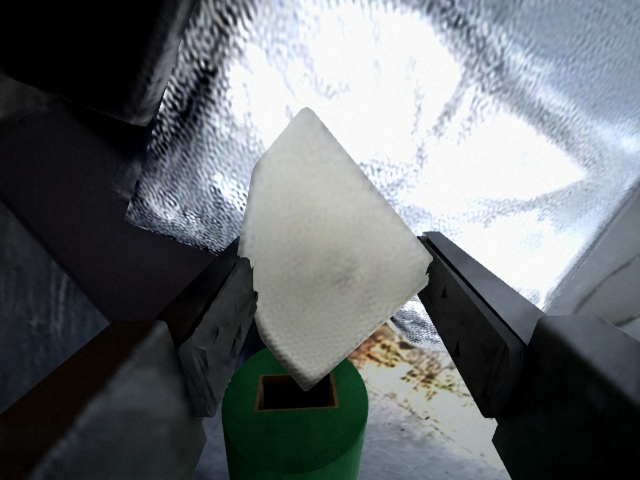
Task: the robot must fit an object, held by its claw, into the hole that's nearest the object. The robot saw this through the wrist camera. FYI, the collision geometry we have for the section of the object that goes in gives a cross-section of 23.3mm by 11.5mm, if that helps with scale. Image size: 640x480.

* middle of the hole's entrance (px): (297,390)
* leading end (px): (307,374)
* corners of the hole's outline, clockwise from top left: (262,376), (330,373), (335,406), (257,410)
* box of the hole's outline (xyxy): [257, 373, 335, 410]
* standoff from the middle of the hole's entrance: 7.3 mm
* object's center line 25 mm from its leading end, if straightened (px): (309,310)
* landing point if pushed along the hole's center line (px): (306,391)
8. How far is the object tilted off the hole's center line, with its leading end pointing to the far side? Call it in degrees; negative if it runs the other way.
3
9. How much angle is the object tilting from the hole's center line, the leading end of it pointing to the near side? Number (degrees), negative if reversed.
-3
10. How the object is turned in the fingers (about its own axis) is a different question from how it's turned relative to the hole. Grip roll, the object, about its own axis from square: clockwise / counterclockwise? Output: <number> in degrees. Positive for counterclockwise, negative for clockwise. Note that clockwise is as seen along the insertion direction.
0
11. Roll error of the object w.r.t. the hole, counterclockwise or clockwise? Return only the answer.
clockwise
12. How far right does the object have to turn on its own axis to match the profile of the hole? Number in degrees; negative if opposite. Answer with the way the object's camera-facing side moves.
7
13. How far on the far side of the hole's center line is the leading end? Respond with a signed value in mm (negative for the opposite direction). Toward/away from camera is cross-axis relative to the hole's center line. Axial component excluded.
-0.4
